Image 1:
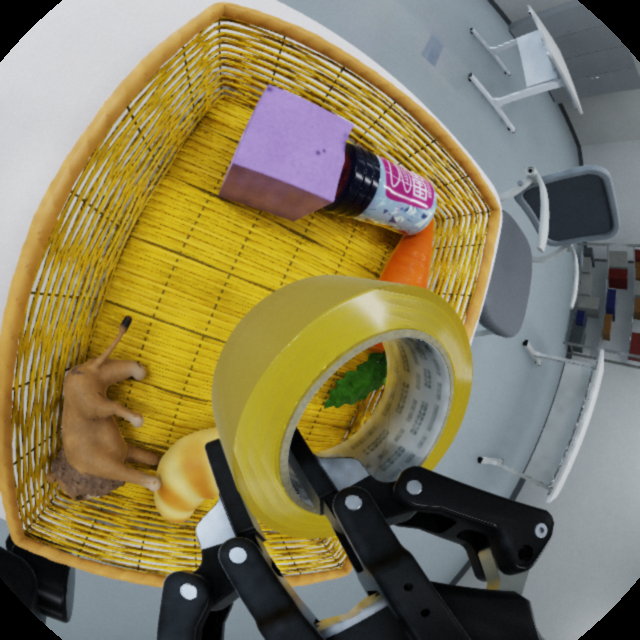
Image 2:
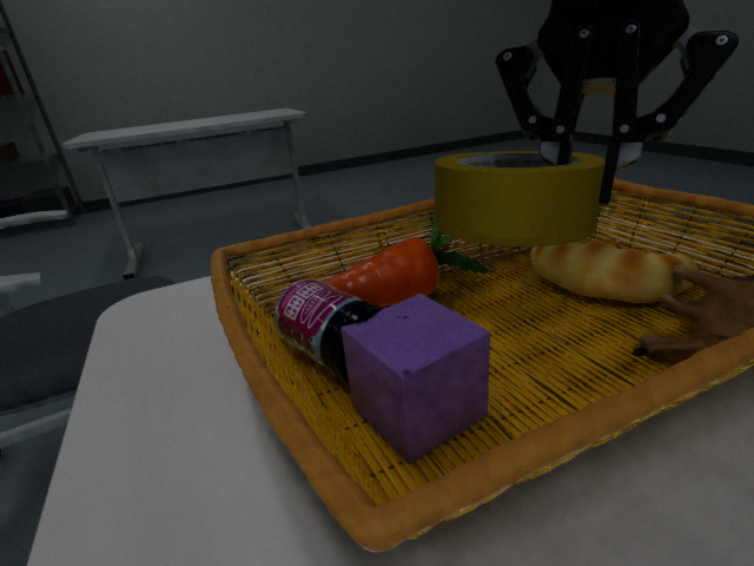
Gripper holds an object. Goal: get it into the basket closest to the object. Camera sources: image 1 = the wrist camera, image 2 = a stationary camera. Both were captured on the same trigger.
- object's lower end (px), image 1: x=326, y=389
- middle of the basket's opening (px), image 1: x=294, y=357
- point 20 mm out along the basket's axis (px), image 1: x=312, y=368
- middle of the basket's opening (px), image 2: x=517, y=247
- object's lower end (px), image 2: x=511, y=223
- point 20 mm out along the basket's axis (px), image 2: x=518, y=220
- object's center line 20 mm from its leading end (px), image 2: x=513, y=196
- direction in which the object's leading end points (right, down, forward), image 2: [0.04, 0.92, 0.38]
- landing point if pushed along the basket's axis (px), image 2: x=510, y=238
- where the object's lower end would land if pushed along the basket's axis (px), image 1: x=316, y=382

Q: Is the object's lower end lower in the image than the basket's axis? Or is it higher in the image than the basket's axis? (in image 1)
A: lower

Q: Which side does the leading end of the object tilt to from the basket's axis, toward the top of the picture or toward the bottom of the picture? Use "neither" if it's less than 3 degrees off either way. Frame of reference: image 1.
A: up
